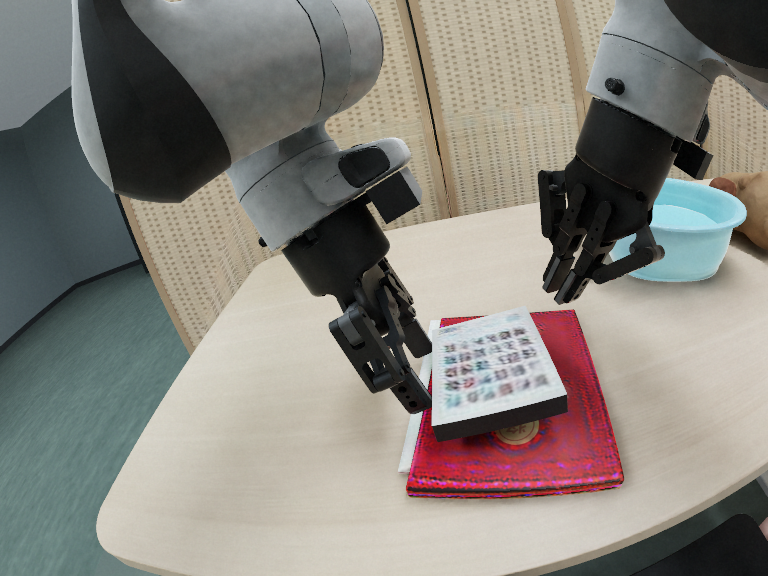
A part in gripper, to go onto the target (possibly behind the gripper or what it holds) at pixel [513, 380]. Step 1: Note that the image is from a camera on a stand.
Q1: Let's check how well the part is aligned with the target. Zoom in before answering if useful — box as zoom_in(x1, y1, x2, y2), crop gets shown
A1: zoom_in(300, 116, 760, 576)
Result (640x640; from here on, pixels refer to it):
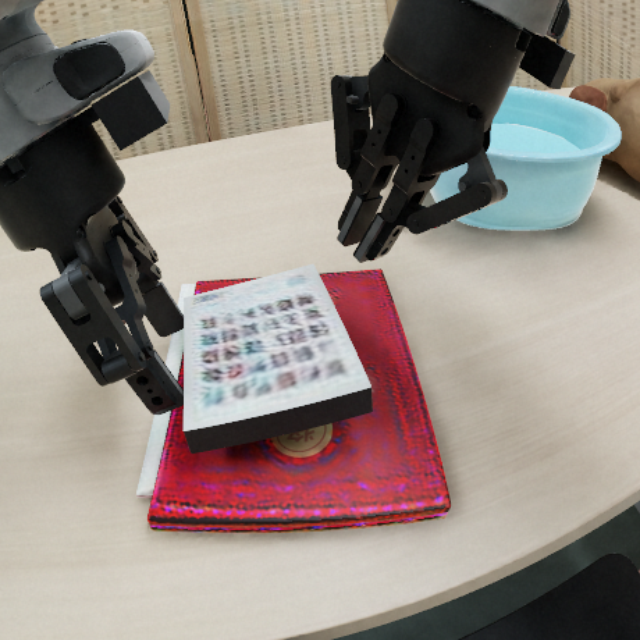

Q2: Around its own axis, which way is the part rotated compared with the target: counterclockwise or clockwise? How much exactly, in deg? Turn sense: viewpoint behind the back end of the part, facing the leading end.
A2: 9° counterclockwise

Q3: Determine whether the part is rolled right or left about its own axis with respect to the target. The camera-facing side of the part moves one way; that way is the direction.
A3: right

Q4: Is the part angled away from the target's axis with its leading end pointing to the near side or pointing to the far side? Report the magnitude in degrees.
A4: 6° to the near side

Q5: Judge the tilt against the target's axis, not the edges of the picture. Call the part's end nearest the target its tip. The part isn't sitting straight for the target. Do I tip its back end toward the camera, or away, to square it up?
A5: Toward

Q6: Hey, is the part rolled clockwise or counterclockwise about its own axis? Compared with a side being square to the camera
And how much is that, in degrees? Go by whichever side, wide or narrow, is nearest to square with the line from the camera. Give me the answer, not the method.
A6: 1° counterclockwise

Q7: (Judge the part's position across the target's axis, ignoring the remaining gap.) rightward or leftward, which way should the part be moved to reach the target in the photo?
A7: rightward

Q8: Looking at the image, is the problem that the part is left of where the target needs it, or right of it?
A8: It's left of it.

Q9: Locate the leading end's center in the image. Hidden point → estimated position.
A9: x=267, y=355

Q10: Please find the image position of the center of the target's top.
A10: x=296, y=368

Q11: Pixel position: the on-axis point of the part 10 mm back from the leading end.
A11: x=264, y=342

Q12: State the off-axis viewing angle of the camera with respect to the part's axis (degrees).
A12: 55

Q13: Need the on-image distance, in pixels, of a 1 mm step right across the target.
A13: 1.5

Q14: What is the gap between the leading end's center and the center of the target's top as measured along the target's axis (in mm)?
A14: 15

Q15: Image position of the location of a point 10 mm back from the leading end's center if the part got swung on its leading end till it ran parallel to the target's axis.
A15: x=266, y=343

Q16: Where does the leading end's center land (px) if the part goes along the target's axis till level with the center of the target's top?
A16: x=268, y=372
